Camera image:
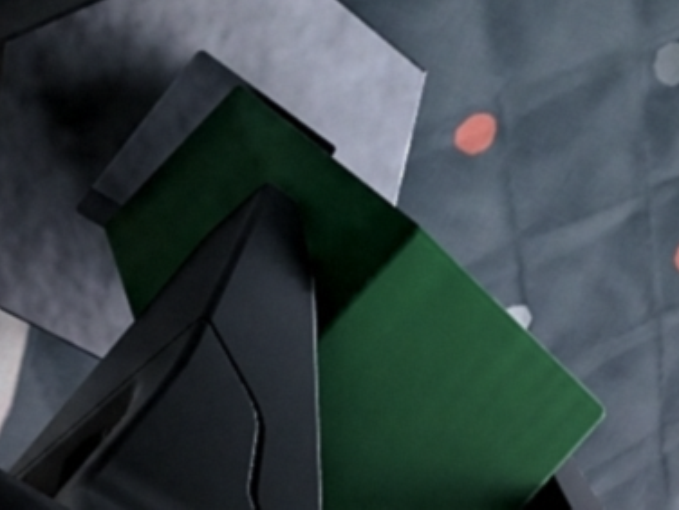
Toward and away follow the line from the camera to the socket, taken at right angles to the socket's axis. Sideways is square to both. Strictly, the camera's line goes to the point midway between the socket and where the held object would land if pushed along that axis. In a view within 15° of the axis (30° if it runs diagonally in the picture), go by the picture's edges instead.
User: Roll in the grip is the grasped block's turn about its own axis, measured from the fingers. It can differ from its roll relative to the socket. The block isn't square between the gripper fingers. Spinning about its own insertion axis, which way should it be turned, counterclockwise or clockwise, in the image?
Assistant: counterclockwise
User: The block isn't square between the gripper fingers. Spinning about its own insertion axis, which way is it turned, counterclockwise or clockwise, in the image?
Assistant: clockwise
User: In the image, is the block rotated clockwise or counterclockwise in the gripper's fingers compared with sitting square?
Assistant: clockwise
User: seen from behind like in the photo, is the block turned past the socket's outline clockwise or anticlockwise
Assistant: clockwise
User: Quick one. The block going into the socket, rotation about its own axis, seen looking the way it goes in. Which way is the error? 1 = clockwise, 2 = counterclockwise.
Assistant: 1
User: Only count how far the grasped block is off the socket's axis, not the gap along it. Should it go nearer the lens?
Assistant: Yes
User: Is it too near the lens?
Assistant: No
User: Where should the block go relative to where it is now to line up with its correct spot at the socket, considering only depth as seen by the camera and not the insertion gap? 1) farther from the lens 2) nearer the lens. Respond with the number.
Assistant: 2
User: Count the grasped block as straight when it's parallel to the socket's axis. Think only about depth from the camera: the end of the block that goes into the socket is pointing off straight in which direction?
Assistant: Away from the camera
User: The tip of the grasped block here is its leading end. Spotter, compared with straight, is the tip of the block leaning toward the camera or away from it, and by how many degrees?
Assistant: Away from the camera, 11.7°
